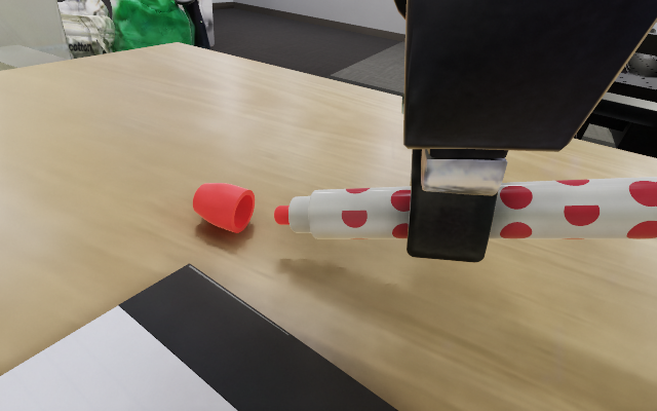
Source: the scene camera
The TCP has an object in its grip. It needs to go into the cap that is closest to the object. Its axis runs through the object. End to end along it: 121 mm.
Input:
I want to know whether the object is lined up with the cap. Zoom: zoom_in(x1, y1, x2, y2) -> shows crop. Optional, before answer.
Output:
zoom_in(170, 110, 430, 370)
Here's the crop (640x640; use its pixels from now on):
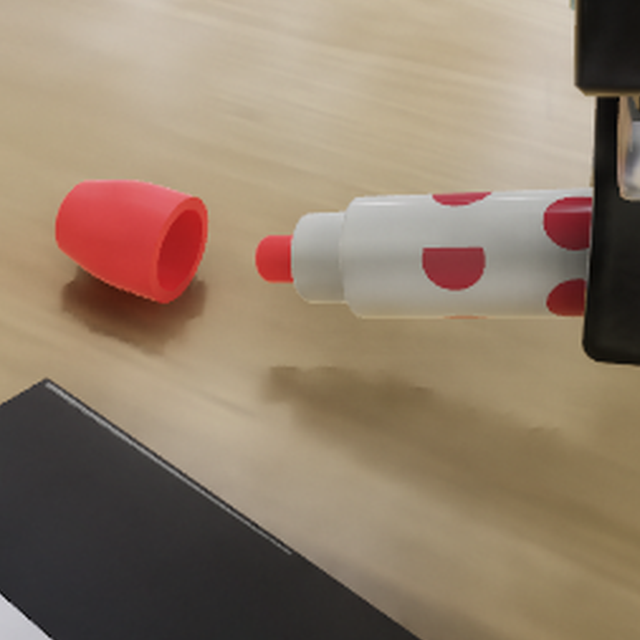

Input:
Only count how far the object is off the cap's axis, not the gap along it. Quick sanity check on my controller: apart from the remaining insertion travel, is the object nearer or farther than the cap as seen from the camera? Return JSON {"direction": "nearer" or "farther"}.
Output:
{"direction": "nearer"}

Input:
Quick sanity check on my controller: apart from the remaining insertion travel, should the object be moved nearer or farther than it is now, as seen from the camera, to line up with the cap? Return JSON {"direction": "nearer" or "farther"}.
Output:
{"direction": "farther"}

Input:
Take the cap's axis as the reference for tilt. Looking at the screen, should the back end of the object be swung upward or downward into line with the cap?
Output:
downward

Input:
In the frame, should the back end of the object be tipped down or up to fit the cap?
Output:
down

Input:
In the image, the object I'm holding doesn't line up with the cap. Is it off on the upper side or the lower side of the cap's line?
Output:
upper

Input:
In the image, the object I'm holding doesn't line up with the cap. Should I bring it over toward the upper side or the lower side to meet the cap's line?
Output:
lower

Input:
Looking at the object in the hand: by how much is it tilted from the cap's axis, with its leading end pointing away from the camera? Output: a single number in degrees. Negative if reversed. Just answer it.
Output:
6

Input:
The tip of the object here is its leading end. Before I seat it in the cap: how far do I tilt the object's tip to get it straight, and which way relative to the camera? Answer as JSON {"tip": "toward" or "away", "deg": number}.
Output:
{"tip": "toward", "deg": 6}
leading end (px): (260,259)
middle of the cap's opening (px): (180,250)
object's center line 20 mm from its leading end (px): (392,256)
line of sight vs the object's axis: 65 deg
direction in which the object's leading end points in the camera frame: [-0.96, 0.03, 0.28]
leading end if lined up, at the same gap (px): (271,279)
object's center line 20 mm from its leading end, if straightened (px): (389,300)
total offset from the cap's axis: 7.4 mm
